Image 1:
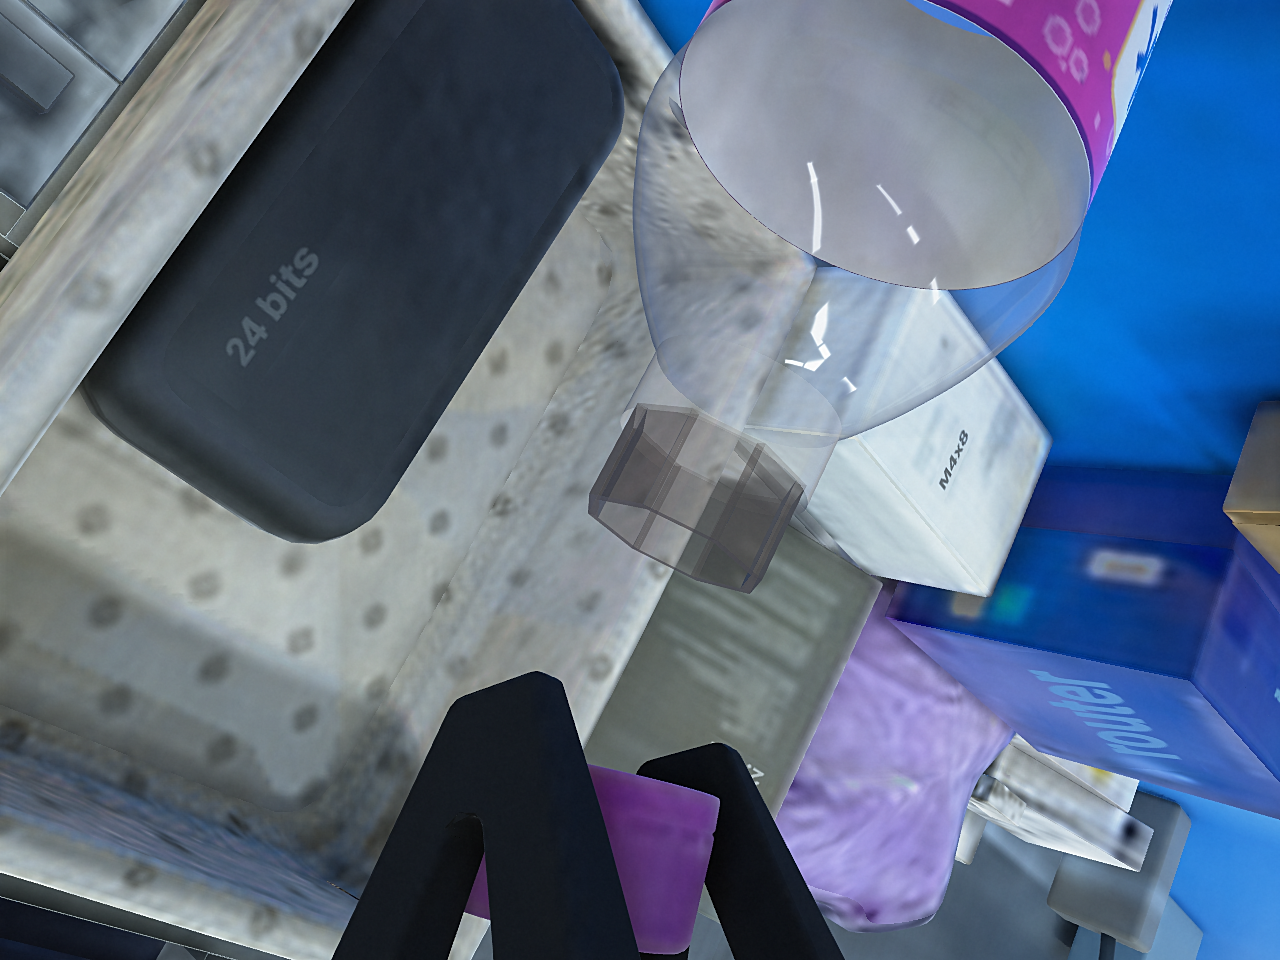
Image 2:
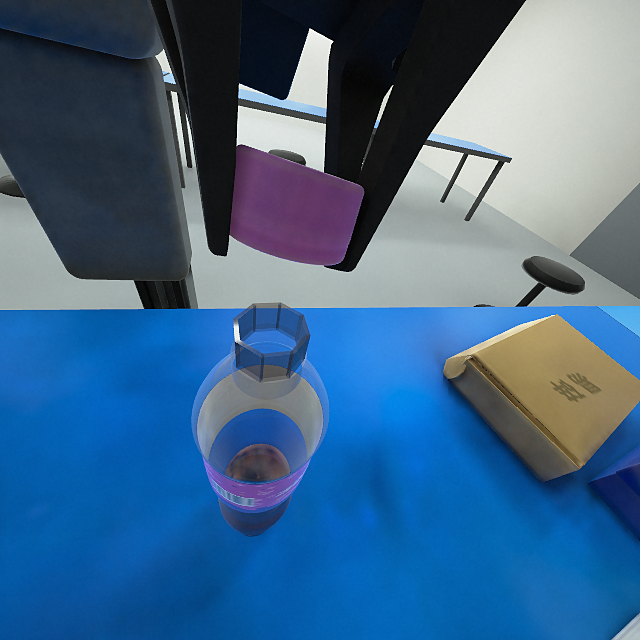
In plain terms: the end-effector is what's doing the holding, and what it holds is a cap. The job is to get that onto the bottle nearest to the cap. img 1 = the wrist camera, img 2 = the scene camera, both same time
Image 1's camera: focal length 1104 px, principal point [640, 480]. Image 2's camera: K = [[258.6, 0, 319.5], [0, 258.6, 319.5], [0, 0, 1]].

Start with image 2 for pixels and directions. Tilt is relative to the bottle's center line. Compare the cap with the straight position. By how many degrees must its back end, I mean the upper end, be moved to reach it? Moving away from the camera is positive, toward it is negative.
-13°

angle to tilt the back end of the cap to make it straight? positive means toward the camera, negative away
+13°

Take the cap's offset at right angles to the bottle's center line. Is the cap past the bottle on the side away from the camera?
Yes

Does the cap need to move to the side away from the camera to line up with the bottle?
No

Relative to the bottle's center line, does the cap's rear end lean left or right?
Right

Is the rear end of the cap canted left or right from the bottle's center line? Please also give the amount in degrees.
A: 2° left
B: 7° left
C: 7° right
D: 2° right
C
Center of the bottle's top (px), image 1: [671, 545]
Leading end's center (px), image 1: [592, 771]
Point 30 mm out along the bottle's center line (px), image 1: [559, 769]
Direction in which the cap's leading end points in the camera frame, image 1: [0.20, -0.93, 0.31]
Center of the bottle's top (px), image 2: [272, 326]
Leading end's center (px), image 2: [286, 240]
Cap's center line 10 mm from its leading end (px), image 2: [296, 199]
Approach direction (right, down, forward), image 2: [-0.19, 0.70, 0.68]
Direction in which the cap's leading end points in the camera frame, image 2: [-0.29, 0.83, 0.48]
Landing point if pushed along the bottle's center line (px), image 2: [277, 320]
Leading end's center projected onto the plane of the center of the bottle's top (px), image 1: [698, 557]
